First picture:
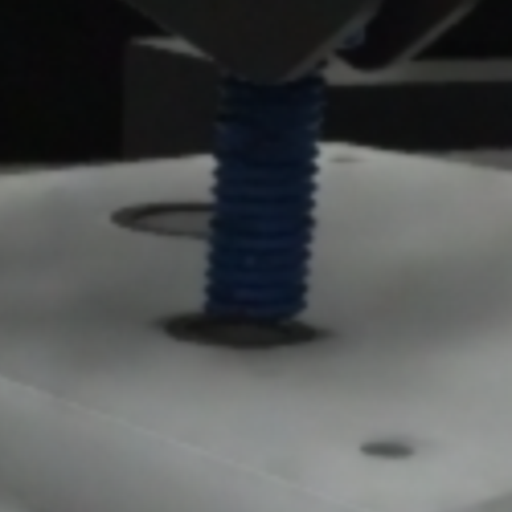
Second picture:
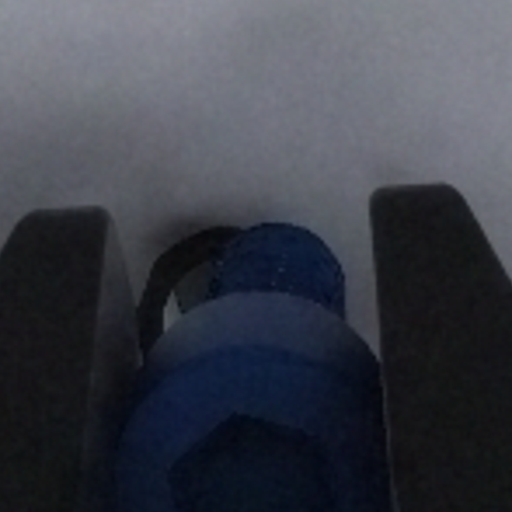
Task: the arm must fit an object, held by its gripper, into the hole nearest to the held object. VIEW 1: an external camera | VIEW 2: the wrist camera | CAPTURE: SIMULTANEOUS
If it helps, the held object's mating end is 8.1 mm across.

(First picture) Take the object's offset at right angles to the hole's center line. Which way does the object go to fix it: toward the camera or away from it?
Away from the camera, 4.1 mm.
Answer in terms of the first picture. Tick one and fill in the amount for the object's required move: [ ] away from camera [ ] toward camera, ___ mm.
Away from camera, 4.1 mm
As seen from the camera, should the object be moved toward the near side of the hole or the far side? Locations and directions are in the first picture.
far
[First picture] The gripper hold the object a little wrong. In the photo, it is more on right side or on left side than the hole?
Right side
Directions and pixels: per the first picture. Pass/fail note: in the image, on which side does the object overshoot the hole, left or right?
Right
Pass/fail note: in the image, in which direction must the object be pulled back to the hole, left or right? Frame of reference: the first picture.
Left
